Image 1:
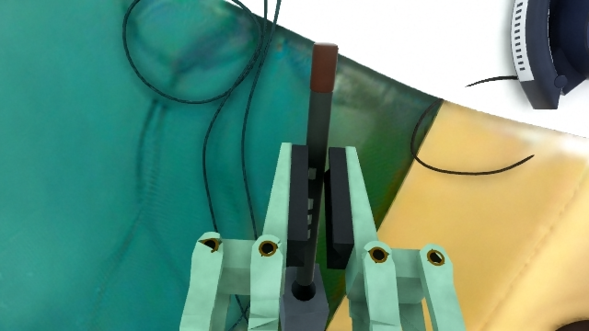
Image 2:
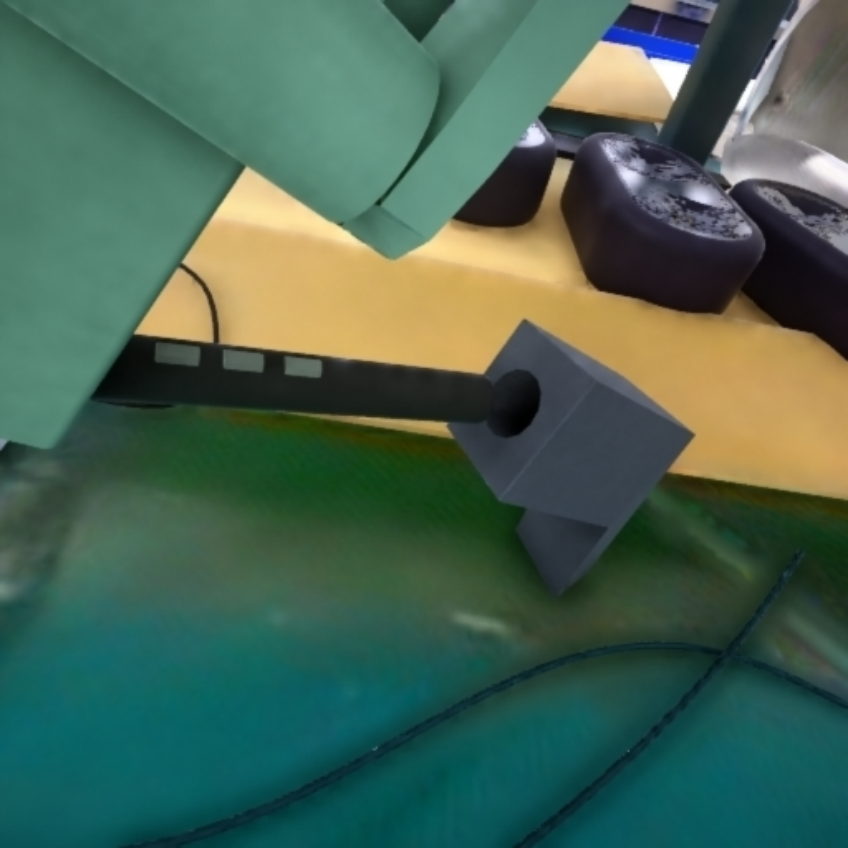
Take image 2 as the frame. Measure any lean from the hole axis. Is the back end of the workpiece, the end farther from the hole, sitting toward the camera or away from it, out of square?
Away from it
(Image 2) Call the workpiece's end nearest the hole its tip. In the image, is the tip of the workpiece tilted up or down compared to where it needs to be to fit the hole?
up
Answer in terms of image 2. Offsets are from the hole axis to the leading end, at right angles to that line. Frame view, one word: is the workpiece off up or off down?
down
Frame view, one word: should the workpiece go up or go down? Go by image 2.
up
